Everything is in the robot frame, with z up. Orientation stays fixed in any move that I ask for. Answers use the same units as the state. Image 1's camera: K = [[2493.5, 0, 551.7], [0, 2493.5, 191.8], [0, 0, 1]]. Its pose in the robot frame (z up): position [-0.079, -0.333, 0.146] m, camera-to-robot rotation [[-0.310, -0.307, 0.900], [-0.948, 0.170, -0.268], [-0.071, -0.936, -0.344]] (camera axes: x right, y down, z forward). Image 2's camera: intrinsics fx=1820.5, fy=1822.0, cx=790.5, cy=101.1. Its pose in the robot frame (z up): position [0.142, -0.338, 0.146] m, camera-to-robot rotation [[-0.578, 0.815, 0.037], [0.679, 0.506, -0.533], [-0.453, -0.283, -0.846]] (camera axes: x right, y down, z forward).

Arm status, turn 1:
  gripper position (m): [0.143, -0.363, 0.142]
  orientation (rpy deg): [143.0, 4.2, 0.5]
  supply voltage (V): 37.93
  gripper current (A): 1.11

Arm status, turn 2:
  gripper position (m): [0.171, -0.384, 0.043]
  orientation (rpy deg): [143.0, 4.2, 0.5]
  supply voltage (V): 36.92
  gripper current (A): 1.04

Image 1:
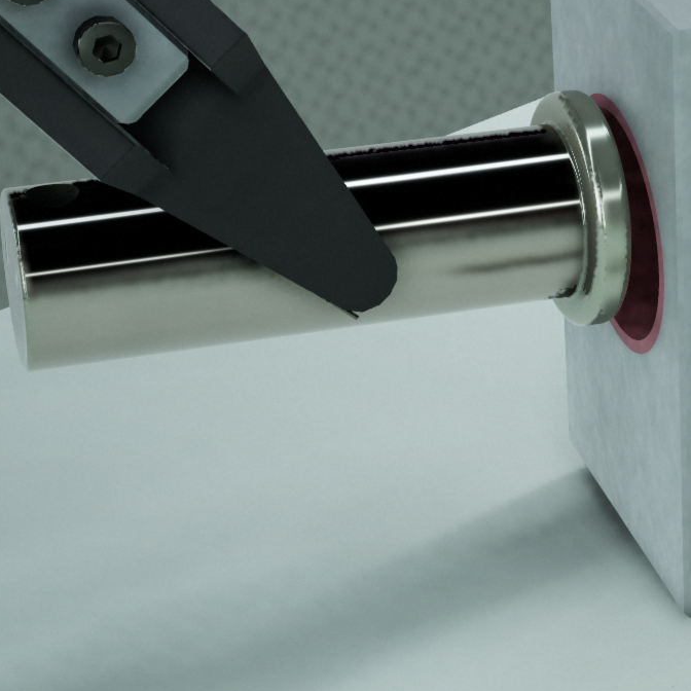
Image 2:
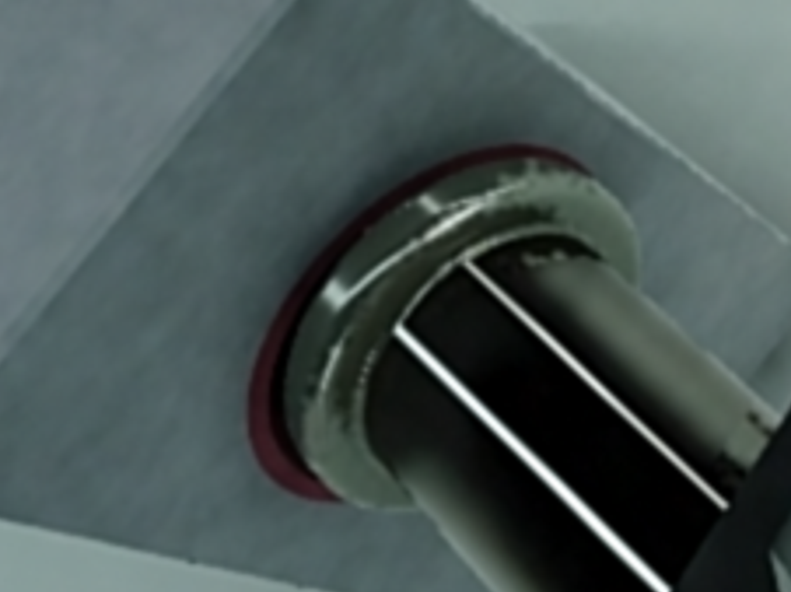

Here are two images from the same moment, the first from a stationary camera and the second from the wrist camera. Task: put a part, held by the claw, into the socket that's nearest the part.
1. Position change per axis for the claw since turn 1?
[0.028, -0.021, -0.099]
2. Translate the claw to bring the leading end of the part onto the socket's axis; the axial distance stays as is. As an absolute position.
[0.173, -0.384, 0.039]
